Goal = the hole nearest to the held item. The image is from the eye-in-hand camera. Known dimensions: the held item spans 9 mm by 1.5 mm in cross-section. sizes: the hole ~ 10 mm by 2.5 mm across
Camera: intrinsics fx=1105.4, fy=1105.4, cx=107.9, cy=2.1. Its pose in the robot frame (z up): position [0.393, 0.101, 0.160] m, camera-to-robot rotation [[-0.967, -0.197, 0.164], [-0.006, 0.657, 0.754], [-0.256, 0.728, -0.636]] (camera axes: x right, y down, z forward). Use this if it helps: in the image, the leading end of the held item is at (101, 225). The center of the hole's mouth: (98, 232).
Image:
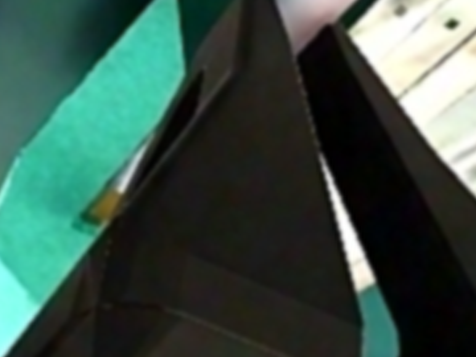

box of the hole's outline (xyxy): [70, 215, 125, 248]
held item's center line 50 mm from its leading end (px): (233, 82)
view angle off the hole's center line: 29°
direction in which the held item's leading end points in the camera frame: [-0.39, 0.56, 0.73]
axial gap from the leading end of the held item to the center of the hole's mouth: 2 mm
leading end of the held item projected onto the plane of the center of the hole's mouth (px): (98, 230)
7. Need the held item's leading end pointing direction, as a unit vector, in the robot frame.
[0.38, 0.92, 0.04]
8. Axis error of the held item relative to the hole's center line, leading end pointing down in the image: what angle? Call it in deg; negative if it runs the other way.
+1
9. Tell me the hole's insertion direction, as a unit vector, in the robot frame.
[0.30, 0.96, 0.00]
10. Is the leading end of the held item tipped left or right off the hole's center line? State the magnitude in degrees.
left, 6°
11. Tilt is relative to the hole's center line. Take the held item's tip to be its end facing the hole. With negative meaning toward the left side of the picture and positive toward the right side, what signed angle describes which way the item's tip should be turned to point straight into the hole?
+6°
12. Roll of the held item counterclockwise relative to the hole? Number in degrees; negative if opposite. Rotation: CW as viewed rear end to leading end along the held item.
+2
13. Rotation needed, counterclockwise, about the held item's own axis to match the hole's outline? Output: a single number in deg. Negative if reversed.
-2
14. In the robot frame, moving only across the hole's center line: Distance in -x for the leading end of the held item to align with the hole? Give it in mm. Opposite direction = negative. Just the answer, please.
0
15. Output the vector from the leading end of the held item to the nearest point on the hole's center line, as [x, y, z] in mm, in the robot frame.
[-0.1, 0.0, 0.3]
